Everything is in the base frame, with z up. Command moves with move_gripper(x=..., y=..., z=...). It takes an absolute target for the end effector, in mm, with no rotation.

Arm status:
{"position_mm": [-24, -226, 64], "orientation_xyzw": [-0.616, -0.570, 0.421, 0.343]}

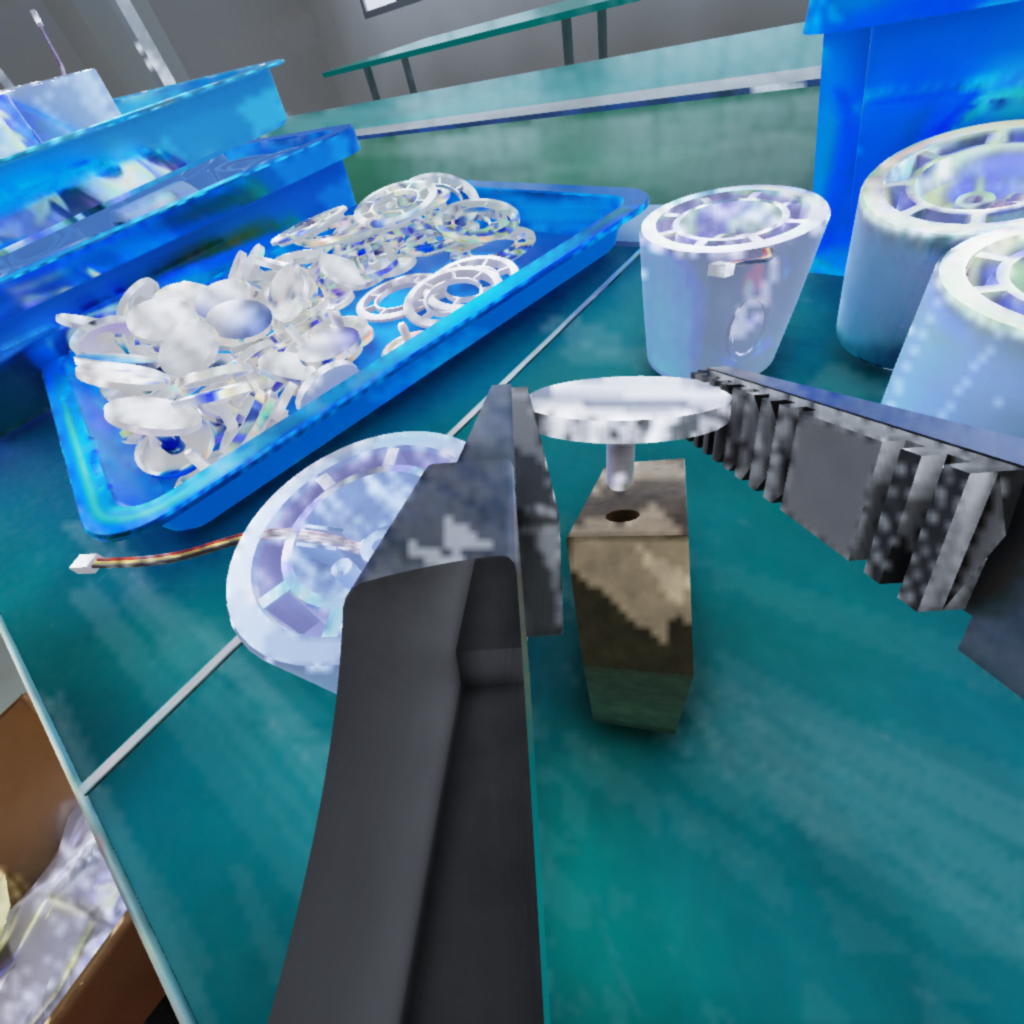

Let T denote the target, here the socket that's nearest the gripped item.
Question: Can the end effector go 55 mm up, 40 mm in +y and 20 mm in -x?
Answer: move_gripper(x=-44, y=-186, z=119)
